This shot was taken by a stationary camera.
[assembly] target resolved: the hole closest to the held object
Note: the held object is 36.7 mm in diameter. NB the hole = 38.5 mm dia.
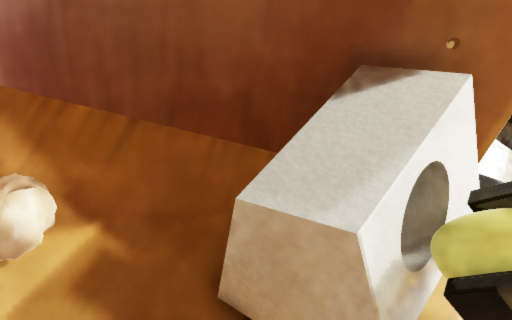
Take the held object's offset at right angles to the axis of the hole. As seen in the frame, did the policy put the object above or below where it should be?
Below

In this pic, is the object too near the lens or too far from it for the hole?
Too far

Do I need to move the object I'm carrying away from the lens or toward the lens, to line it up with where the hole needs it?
I need to move it toward the lens.

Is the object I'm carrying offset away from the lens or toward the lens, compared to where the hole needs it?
It's offset away from the lens.
